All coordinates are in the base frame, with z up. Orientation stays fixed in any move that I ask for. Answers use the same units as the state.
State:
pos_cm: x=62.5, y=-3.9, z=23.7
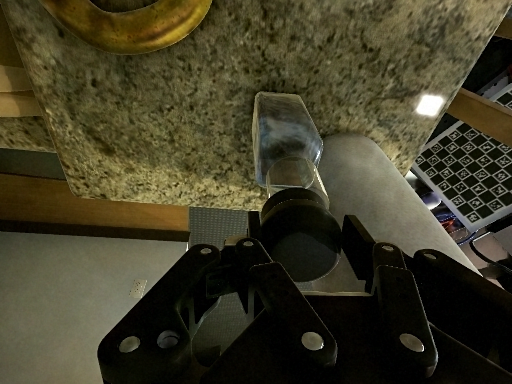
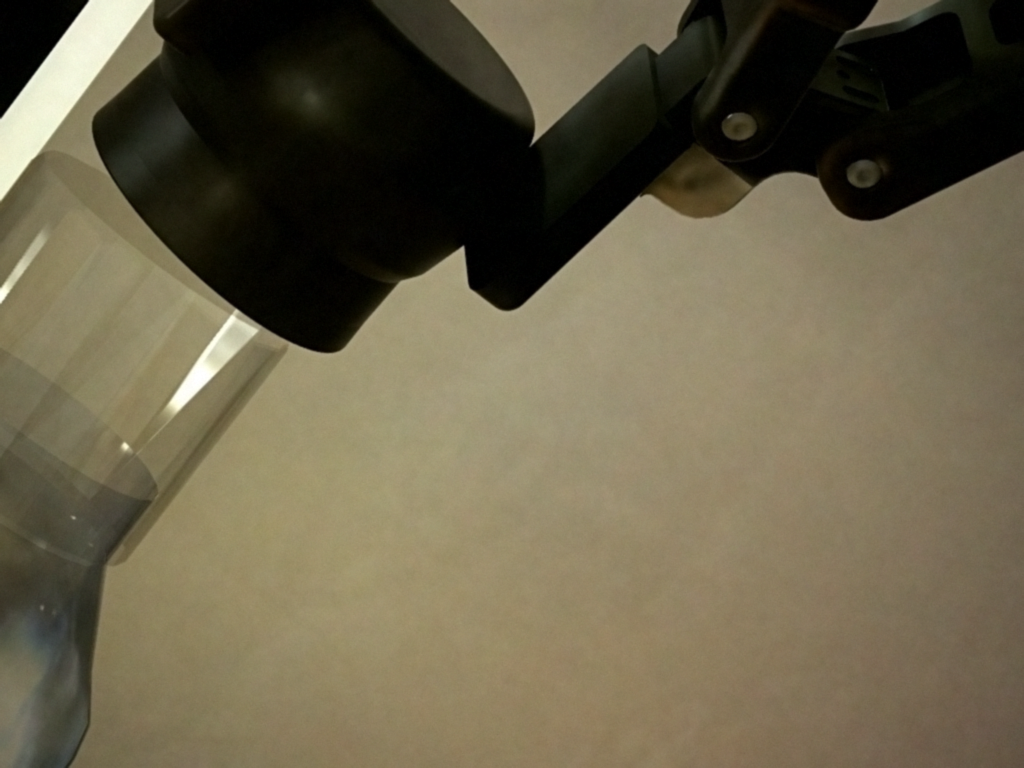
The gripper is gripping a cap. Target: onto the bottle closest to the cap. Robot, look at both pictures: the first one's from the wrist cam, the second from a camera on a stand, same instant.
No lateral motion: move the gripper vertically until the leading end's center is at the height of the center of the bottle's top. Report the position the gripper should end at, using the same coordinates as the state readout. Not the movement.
x=62.5, y=-3.9, z=23.2
